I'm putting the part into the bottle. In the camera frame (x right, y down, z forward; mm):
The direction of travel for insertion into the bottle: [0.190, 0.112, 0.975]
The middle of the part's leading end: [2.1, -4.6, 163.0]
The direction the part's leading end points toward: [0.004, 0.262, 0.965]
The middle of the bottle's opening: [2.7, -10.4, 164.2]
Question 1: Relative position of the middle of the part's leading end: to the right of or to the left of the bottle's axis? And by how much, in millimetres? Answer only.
left, 0.5 mm
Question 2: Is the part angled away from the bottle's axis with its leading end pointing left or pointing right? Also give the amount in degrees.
left, 11 deg
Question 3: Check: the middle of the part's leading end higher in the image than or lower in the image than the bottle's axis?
lower
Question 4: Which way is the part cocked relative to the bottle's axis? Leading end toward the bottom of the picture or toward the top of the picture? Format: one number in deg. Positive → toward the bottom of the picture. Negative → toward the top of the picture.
9
